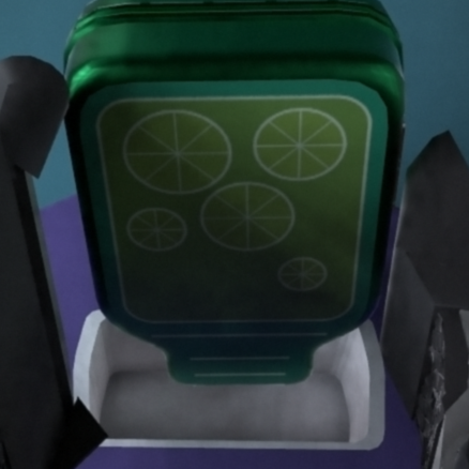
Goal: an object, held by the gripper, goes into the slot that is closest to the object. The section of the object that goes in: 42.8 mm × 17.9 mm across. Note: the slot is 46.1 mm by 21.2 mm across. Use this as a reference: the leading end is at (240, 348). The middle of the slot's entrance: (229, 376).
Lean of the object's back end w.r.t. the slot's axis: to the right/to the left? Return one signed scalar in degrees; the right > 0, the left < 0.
-5
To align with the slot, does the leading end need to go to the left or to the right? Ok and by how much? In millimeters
left, 1.2 mm
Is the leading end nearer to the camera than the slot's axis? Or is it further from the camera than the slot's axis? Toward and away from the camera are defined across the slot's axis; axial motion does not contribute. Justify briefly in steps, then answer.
Leading end at (240, 348), slot at (229, 376)
Gap along the axis ≈ 2.2 mm
Pushed straight in, it lands at (239, 353)
Its miss has a component of 24.1 px further from the camera
Scale that way ≈ 5.69 px/mm
Offset = 24.1 / 5.69 = 4.2 mm
Final answer: further
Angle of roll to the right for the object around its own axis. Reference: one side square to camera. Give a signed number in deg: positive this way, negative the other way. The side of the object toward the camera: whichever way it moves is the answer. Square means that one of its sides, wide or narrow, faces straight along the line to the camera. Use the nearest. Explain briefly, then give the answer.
Across its leading end, its midline runs from (172, 349) to (308, 347)
Square to the camera, that would run from (172, 349) to (308, 346)
So it's rolled about 1° to the left
Final answer: -1
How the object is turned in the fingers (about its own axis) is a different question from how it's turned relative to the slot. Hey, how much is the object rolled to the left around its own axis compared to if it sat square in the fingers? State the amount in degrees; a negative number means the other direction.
0
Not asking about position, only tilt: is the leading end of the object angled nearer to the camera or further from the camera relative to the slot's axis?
nearer
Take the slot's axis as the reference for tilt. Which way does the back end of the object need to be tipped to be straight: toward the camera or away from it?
The back end needs to be tipped toward the camera.
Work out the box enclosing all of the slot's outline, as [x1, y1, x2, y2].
[83, 315, 375, 442]
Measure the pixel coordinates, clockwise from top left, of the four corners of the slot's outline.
(94, 315), (364, 320), (375, 442), (83, 438)
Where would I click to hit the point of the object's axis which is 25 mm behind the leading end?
(237, 243)
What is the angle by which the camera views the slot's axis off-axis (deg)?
23 degrees
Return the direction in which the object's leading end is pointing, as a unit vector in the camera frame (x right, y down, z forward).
[0.02, 0.74, 0.67]
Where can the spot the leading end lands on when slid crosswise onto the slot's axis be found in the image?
(230, 371)
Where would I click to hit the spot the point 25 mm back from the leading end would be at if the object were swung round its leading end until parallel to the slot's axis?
(248, 274)
